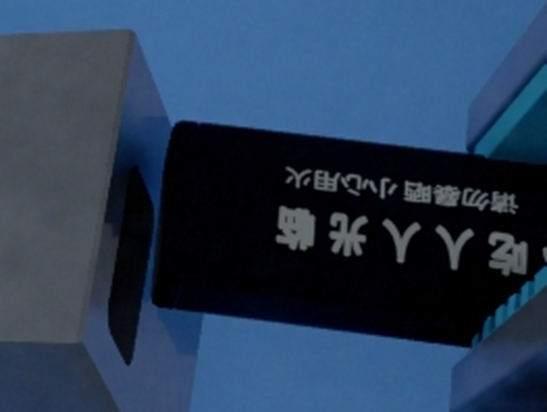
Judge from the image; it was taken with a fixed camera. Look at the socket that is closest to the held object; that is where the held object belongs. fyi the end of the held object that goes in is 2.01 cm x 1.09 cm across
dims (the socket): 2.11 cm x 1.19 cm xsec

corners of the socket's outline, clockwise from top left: (132, 155), (156, 211), (130, 374), (104, 323)
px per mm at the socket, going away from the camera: 2.4
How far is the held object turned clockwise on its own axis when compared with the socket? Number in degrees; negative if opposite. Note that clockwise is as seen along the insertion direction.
0
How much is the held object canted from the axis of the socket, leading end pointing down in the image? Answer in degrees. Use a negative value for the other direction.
-7
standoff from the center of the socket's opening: 2.8 mm
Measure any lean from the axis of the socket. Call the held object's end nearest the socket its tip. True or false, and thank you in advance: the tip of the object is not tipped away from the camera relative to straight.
True
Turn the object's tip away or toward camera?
away
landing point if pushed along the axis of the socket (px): (136, 212)
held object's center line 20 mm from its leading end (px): (345, 234)
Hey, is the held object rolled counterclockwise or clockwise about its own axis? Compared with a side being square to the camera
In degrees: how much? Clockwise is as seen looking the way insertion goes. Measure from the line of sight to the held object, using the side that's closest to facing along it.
clockwise, 30°
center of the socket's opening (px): (131, 265)
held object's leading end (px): (161, 212)
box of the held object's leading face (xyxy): [147, 109, 175, 314]
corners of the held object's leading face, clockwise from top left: (175, 109), (159, 268), (147, 314), (163, 160)
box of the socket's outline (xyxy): [104, 155, 156, 374]
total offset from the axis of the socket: 6.2 mm
